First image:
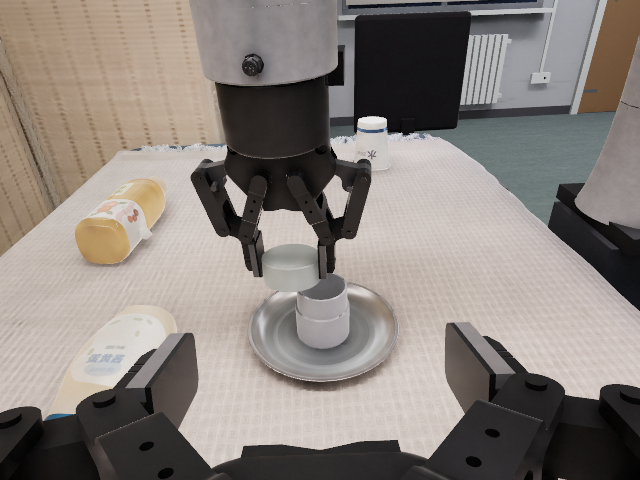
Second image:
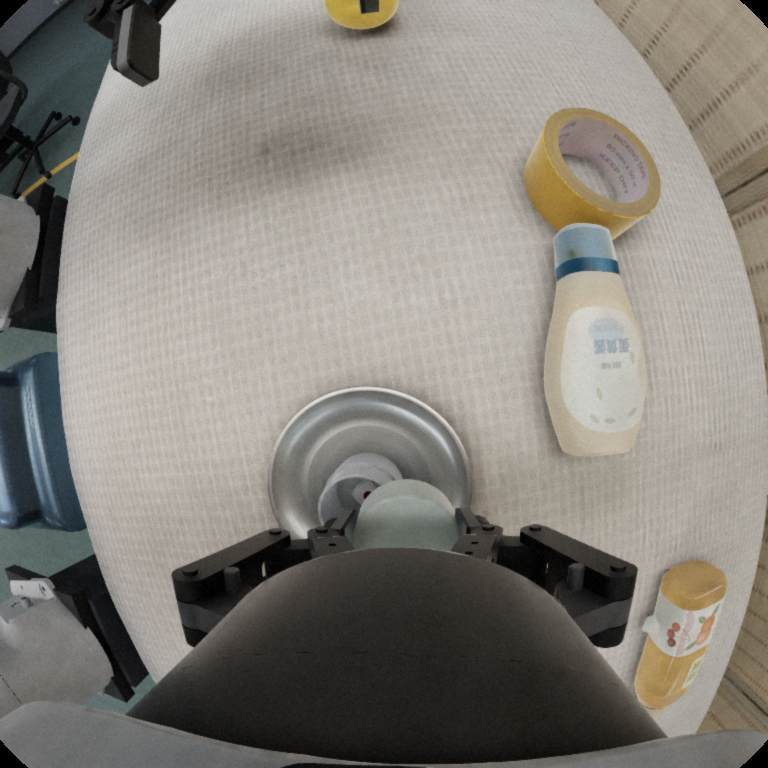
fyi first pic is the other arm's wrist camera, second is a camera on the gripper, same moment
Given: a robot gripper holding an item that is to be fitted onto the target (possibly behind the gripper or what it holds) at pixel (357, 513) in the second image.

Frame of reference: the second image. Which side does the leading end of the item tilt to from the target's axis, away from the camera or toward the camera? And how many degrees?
toward, 6°
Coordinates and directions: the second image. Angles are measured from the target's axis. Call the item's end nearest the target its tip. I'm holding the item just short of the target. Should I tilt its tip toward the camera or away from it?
Away from the camera.
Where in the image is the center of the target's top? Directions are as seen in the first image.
(321, 285)
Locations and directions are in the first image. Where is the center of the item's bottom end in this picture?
(292, 277)
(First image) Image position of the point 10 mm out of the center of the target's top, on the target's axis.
(321, 276)
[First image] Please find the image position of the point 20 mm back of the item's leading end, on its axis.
(291, 257)
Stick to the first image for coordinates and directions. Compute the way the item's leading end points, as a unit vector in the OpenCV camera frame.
[0.02, 0.92, 0.40]
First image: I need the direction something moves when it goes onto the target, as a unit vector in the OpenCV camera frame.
[0.03, 0.87, 0.50]
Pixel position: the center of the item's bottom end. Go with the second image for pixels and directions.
(406, 523)
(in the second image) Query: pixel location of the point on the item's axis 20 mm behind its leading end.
(406, 542)
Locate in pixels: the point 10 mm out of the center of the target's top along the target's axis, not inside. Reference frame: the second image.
(354, 519)
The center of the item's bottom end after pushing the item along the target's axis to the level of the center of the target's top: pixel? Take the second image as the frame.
(406, 520)
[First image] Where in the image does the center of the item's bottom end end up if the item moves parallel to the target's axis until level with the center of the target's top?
(292, 281)
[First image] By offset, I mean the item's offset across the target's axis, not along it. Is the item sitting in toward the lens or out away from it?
out
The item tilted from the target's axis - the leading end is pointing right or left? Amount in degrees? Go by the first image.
left, 1°
